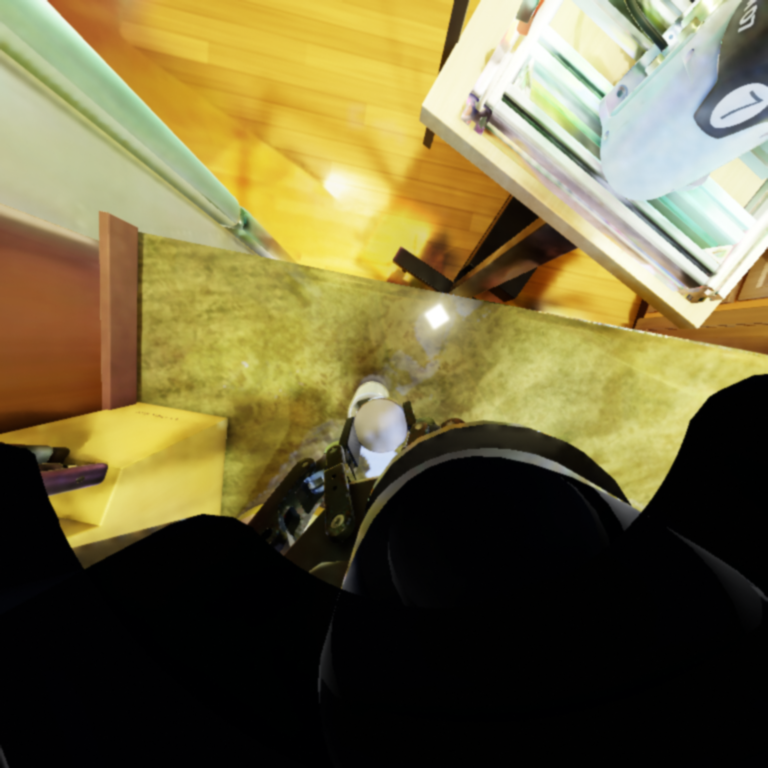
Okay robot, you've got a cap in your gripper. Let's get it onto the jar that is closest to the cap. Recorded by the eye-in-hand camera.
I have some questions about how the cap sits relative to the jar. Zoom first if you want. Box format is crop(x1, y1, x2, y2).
crop(340, 360, 450, 470)
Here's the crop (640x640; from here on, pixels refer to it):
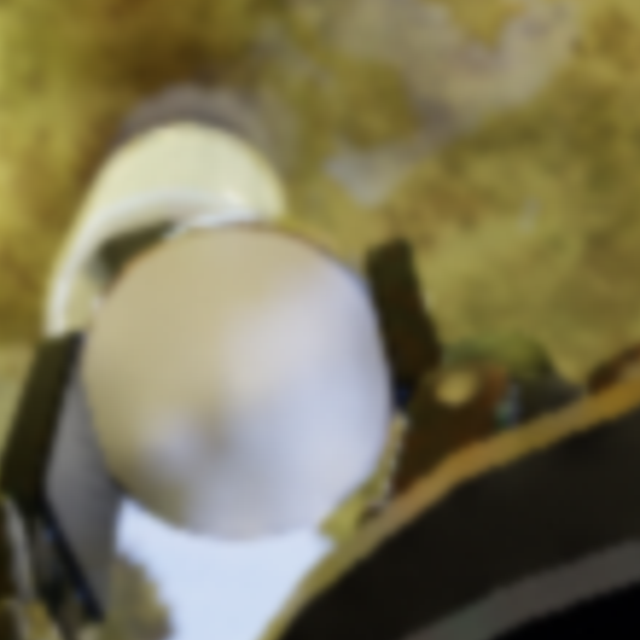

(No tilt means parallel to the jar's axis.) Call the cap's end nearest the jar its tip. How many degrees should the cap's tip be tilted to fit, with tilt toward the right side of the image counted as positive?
-10°

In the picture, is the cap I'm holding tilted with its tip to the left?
No

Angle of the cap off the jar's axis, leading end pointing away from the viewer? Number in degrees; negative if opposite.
8
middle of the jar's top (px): [170, 335]
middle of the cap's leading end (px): [248, 364]
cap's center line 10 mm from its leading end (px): [237, 378]
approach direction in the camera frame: [-0.03, -0.16, 0.99]
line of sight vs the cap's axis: 14 deg
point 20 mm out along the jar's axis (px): [164, 380]
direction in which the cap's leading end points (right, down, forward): [0.14, -0.02, 0.99]

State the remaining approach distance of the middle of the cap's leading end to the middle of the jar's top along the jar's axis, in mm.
Unclear from this far: probably 7 to 28 mm. A closer look would settle it.
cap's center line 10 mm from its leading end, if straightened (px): [249, 388]
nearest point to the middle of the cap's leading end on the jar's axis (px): [166, 364]
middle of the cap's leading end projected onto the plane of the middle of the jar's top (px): [246, 336]
